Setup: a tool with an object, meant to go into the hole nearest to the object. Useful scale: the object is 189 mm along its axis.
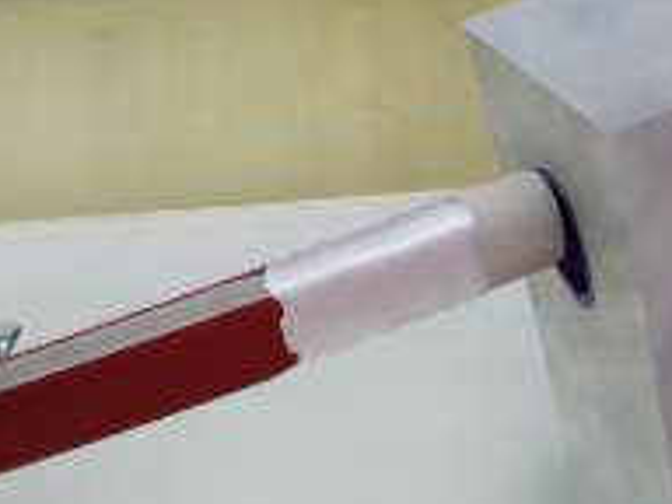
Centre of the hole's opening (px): [558, 234]
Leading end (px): [548, 210]
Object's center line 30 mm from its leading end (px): [113, 371]
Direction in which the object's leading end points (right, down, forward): [0.93, -0.33, 0.17]
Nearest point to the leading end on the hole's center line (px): [550, 237]
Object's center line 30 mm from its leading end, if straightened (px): [118, 381]
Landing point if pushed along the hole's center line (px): [555, 206]
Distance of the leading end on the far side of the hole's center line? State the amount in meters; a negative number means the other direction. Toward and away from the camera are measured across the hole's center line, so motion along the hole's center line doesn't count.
-0.0019
